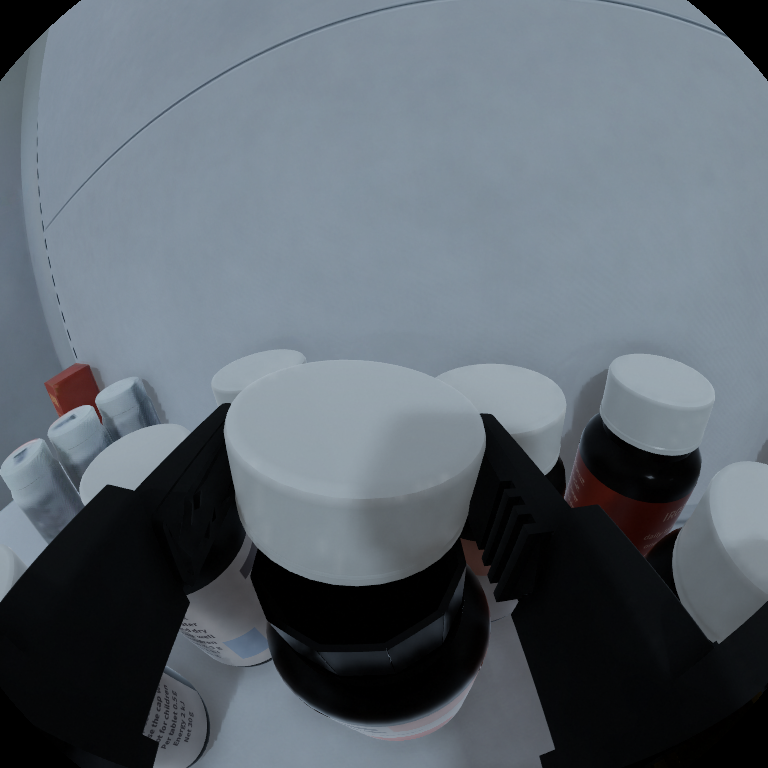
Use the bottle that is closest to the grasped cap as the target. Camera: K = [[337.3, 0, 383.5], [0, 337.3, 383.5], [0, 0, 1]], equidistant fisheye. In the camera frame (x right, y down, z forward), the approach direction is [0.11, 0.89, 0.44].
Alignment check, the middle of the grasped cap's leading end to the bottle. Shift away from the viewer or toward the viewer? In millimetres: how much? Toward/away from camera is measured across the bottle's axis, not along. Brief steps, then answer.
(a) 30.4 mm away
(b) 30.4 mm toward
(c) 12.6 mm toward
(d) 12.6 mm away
Bottom at [352, 486], bottle at [354, 554]
Gap along the axis ≈ 6.0 mm
Pushed straight on, it lands at [357, 505]
Its miss has a component of 45.9 px away from the viewer
Scale that way ≈ 3.63 px/mm
Offset = 45.9 / 3.63 = 12.6 mm
Final answer: c
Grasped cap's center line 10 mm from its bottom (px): [354, 447]
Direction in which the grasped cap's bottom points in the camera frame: [-0.08, 0.90, 0.42]
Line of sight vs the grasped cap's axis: 47 degrees
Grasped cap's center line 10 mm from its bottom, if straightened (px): [344, 448]
